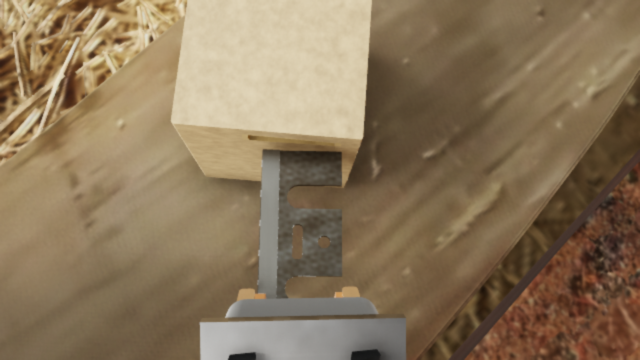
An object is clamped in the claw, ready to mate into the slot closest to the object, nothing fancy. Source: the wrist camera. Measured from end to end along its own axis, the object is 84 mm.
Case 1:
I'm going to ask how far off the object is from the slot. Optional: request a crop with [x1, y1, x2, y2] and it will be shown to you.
[180, 90, 410, 320]
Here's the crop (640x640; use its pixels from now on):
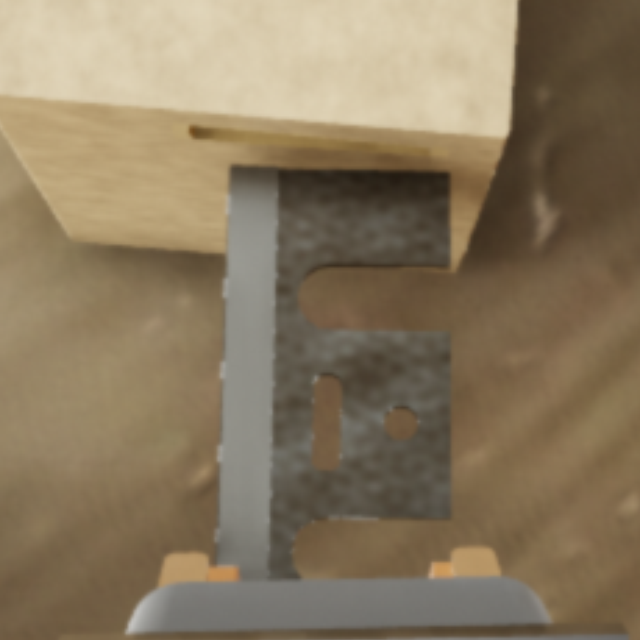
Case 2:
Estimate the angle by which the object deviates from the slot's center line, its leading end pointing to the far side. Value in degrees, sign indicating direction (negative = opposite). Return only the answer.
+3
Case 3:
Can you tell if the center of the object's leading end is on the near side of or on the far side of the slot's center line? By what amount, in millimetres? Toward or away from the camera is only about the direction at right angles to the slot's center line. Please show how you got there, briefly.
Leading end at (339, 170), slot at (309, 142)
Gap along the axis ≈ 2.4 mm
Pushed straight in, it lands at (341, 150)
Its miss has a component of 4.9 px to the far side
Scale that way ≈ 2.53 px/mm
Offset = 4.9 / 2.53 = 1.9 mm
So: 1.9 mm to the far side
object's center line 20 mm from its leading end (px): (336, 346)
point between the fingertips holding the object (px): (330, 609)
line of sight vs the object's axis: 72°
